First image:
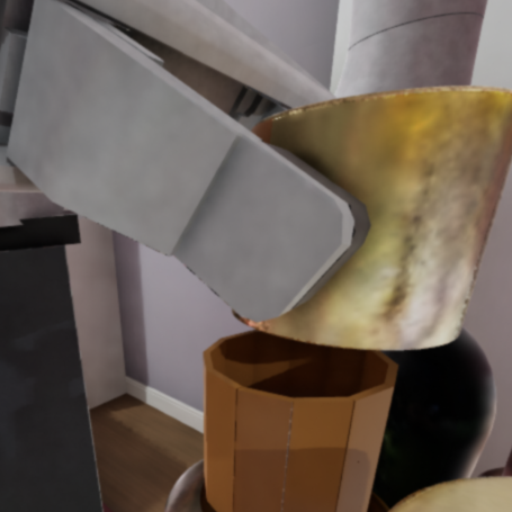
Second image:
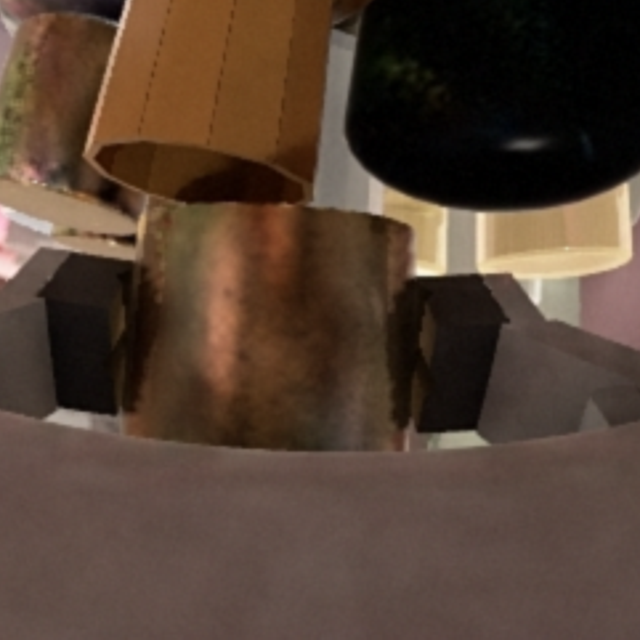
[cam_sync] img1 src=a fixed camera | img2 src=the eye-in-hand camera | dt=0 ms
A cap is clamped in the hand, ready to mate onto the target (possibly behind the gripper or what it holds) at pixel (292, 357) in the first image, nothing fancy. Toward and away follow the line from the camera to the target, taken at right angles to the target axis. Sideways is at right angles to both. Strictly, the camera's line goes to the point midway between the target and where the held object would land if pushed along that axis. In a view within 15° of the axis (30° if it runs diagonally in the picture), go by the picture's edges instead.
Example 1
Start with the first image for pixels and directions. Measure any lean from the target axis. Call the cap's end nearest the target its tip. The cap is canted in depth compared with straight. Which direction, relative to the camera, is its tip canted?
Toward the camera
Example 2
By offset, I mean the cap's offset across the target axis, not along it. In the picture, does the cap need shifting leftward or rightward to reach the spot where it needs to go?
It needs shifting leftward.
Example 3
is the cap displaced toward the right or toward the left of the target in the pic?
toward the right
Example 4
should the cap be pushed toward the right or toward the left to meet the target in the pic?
toward the left
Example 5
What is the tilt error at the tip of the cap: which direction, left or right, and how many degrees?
Left, 2.8°
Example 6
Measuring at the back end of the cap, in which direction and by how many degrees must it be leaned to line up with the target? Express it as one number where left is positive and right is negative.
+2.8°
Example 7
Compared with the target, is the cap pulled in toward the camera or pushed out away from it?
Pushed out
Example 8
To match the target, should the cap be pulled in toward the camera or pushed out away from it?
Pulled in
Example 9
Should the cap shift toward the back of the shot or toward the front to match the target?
Toward the front
